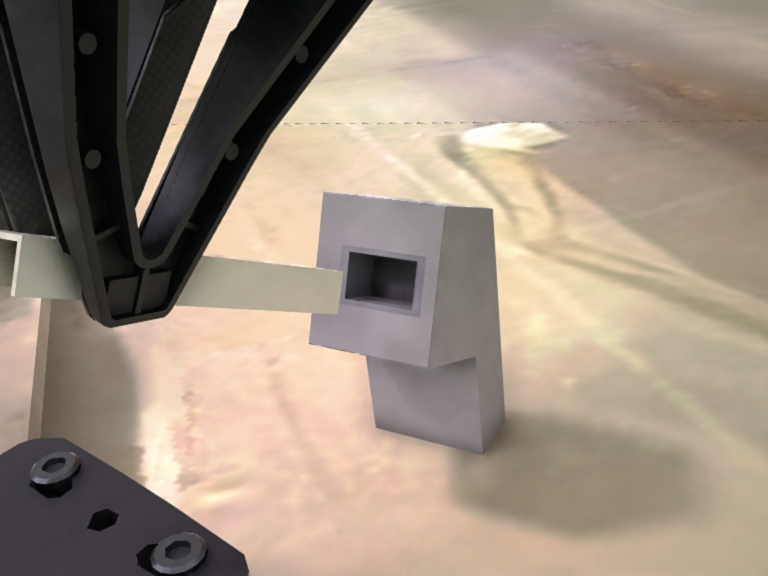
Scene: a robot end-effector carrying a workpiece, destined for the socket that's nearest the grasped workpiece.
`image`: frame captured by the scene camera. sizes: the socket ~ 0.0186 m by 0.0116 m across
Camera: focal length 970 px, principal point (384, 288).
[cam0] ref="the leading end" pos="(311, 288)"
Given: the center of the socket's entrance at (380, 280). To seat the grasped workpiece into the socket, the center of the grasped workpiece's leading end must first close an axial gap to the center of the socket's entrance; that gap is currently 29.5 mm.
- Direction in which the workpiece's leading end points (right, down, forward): [0.59, 0.06, 0.80]
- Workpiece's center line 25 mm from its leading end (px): (226, 280)
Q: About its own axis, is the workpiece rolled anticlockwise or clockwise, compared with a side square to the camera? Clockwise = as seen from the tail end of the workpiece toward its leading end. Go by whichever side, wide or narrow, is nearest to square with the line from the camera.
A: Clockwise
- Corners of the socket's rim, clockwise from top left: (349, 251), (417, 261), (412, 310), (344, 298)
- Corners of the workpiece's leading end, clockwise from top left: (286, 262), (343, 271), (337, 314), (281, 303)
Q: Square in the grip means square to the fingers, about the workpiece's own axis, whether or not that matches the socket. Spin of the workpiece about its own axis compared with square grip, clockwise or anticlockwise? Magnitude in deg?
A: 13.4 deg anticlockwise
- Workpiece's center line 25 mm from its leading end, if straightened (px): (239, 294)
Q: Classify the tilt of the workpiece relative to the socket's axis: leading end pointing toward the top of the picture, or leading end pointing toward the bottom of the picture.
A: Down
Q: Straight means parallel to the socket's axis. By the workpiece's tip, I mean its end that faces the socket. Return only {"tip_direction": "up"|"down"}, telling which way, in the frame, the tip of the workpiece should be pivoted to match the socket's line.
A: {"tip_direction": "up"}
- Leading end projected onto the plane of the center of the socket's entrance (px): (379, 282)
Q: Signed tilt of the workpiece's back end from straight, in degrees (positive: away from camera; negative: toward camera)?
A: +6.8°
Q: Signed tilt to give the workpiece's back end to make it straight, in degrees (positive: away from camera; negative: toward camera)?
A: -6.8°
